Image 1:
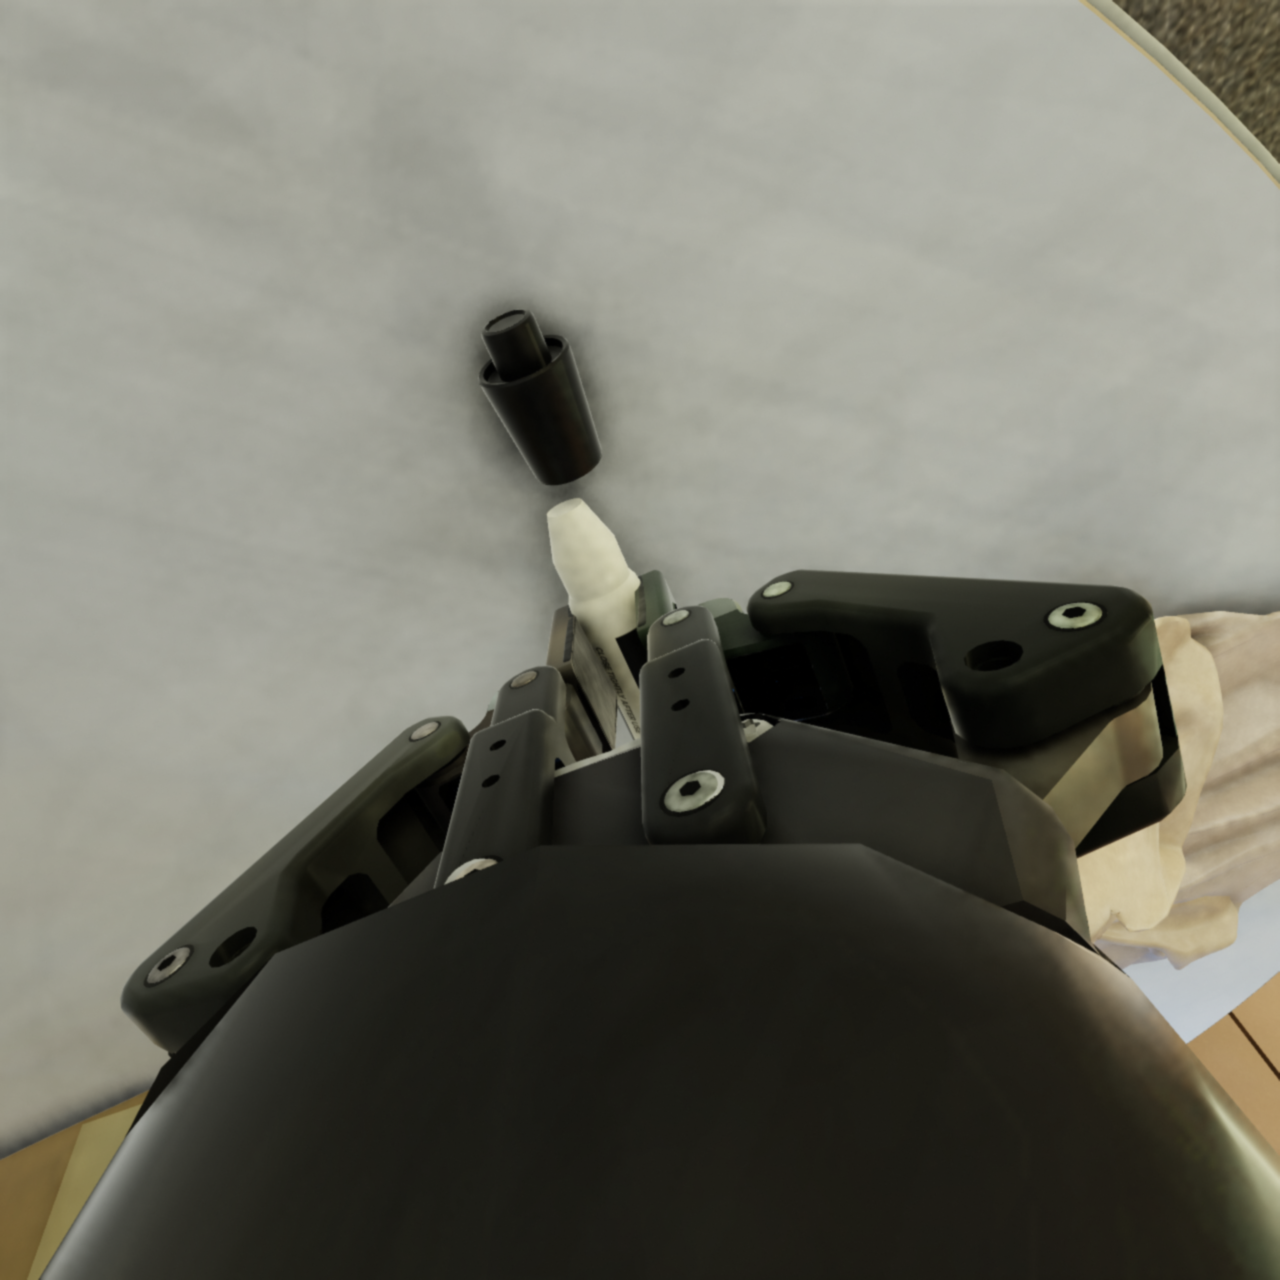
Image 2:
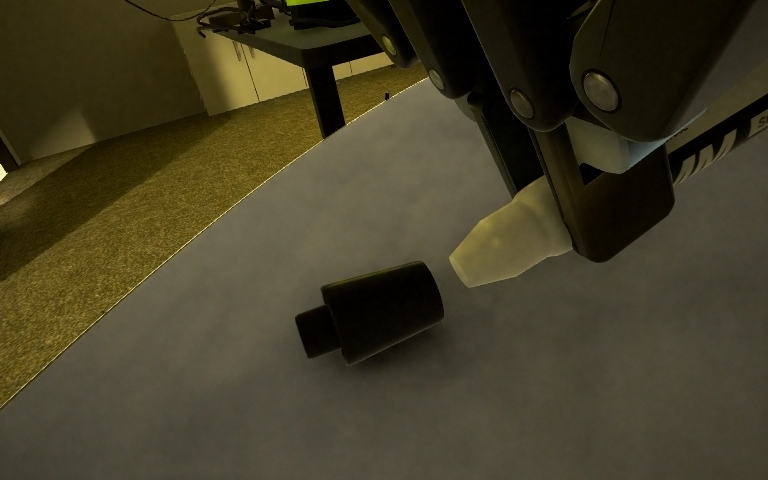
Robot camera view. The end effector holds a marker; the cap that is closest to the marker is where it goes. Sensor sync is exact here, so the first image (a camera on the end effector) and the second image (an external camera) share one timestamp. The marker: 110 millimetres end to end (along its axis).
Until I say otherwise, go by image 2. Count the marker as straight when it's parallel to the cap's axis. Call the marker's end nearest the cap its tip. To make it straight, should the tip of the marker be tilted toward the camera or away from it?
The tip should be tilted 8° toward the camera.
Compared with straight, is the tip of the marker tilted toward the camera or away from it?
The tip is tilted 8° away from the camera.
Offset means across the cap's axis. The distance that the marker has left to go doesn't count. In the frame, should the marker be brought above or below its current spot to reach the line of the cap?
Below
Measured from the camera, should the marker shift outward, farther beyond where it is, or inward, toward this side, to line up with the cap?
Outward
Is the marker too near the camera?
Yes
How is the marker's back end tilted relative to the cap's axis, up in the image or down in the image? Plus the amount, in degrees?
up, 11 deg
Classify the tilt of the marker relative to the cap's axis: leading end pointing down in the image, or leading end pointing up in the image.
down
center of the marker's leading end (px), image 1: [564, 507]
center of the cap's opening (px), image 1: [568, 462]
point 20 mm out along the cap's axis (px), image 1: [601, 536]
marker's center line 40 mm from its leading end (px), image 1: [634, 658]
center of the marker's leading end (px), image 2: [459, 271]
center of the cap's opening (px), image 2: [428, 291]
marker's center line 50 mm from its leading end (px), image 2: [644, 158]
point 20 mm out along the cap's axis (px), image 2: [505, 262]
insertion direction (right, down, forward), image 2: [-0.93, 0.31, -0.20]
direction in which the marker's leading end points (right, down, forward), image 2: [-0.86, 0.51, -0.09]
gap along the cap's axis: 6.4 mm
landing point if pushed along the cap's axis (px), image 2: [433, 281]
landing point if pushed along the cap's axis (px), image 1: [552, 482]
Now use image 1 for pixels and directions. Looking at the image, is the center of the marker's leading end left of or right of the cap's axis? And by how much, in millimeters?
left, 4.6 mm
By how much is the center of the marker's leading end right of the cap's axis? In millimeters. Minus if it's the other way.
-4.6
